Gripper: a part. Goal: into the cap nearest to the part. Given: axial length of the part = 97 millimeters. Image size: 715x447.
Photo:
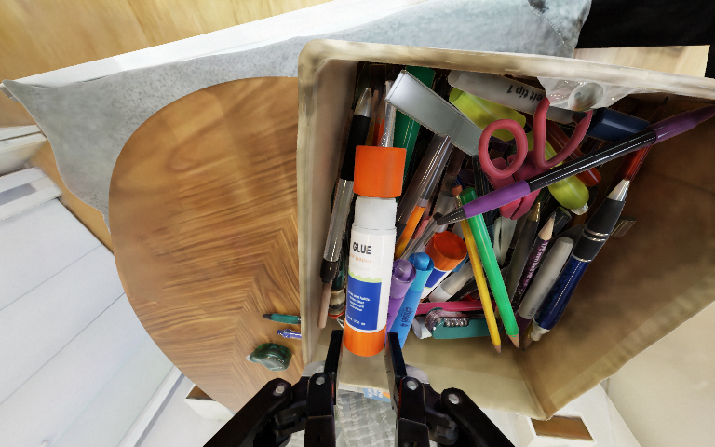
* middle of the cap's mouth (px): (376, 192)
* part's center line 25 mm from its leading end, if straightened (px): (373, 236)
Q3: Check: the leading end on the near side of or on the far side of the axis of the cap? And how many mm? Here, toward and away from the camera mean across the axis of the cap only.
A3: Can't tell exactly from this view: somewhere between 7.0 mm to the near side and 7.0 mm to the far side. A closer look or another angle would help.
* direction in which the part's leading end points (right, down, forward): [0.06, -0.98, -0.17]
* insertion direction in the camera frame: [0.06, -0.95, -0.30]
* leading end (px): (376, 196)
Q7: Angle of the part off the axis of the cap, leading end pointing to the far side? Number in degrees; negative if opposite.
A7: +8
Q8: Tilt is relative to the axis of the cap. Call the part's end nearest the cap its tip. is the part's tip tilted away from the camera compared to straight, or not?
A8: yes
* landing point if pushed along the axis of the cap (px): (376, 192)
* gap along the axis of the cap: 2.4 mm
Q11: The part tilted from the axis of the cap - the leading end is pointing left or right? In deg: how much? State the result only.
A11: 0°
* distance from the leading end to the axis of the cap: 1.5 mm
